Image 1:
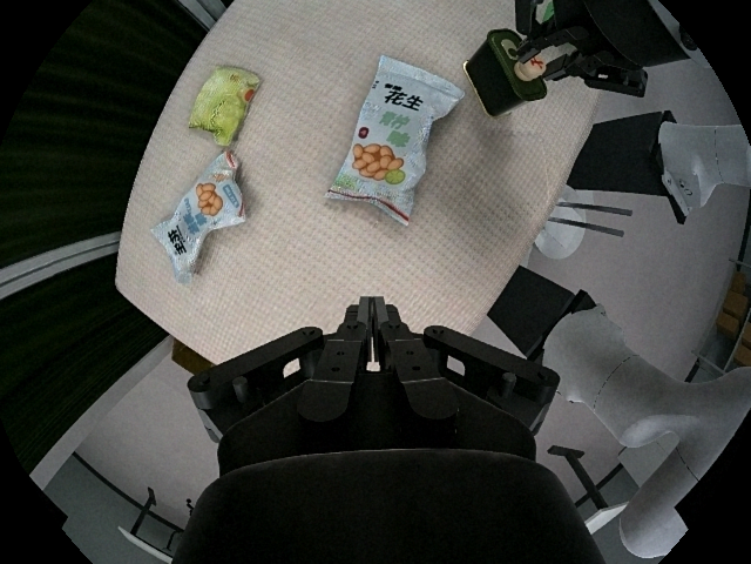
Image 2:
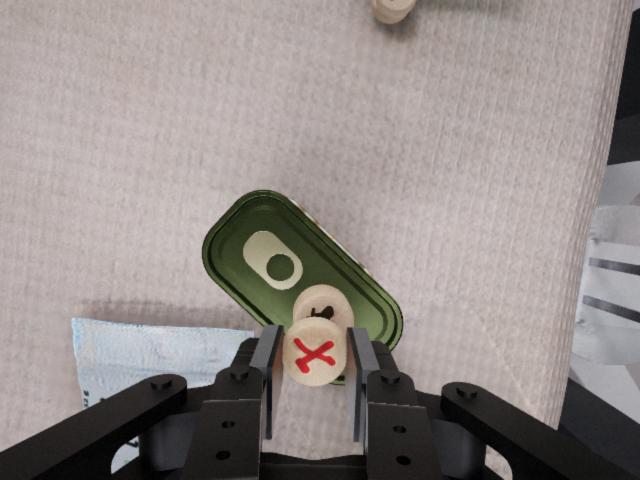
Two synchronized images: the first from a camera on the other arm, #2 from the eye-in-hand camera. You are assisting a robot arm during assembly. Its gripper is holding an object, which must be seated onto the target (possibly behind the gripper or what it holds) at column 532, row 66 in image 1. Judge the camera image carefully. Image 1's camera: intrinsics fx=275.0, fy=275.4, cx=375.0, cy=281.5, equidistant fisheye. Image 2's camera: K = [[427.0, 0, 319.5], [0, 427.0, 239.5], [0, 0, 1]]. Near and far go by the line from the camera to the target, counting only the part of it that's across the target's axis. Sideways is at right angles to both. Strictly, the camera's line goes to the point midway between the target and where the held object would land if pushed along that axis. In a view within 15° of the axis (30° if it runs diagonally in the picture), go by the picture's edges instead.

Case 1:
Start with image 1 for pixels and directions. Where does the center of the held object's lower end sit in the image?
(532,65)
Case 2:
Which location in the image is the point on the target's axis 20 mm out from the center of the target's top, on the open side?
(542,59)
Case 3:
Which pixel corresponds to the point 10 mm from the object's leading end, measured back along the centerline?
(536,62)
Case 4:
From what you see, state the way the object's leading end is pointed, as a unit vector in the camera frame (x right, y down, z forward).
[0.01, -0.36, 0.93]
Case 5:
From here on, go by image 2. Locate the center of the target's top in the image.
(323,324)
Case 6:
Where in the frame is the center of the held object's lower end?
(314,345)
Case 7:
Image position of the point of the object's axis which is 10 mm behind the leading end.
(314,356)
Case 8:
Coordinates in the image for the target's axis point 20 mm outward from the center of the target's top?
(324,339)
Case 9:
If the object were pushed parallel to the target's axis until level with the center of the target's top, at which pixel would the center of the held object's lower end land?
(314,339)
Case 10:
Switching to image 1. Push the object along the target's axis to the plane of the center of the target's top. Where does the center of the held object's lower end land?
(528,68)
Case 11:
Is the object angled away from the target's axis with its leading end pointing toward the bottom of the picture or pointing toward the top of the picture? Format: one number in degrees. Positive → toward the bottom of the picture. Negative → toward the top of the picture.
-1
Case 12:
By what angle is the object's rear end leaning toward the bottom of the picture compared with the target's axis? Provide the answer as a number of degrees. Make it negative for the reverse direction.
1
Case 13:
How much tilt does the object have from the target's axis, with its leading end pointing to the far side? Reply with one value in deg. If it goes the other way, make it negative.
4
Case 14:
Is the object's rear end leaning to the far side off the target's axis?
no
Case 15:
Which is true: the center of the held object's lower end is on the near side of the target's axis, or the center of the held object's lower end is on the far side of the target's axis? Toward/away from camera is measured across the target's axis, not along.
near side
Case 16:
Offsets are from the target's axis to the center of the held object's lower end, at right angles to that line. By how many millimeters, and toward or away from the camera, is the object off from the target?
7 mm toward the camera.
